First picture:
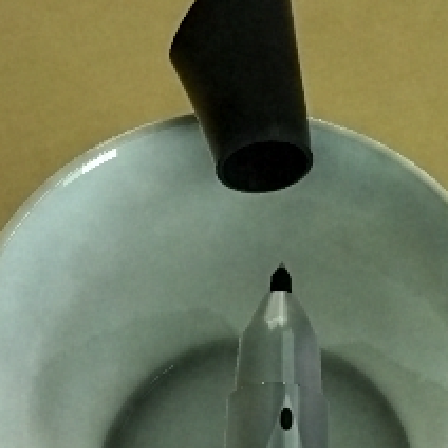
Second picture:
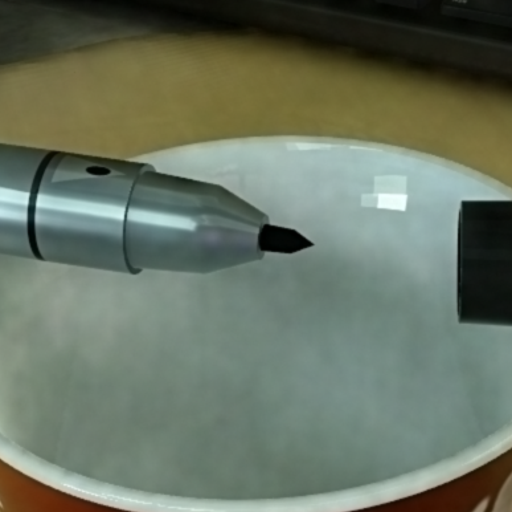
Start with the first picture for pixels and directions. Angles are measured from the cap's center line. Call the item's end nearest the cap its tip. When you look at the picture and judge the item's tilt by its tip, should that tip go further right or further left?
The tip should go further left.

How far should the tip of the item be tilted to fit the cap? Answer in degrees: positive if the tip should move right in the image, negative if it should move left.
-10°

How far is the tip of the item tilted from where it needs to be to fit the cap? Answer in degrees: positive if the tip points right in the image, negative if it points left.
+10°

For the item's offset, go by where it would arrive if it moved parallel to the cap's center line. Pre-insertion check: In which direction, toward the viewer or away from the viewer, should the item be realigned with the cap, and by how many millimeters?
Away from the viewer, 2.7 mm

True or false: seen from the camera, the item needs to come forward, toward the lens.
False

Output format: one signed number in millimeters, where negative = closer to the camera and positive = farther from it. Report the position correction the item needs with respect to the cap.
2.7

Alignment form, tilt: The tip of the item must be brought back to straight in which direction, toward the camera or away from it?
The tip must be brought back 4° toward the camera.

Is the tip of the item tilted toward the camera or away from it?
away

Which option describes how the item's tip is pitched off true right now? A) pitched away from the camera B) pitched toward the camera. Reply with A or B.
A
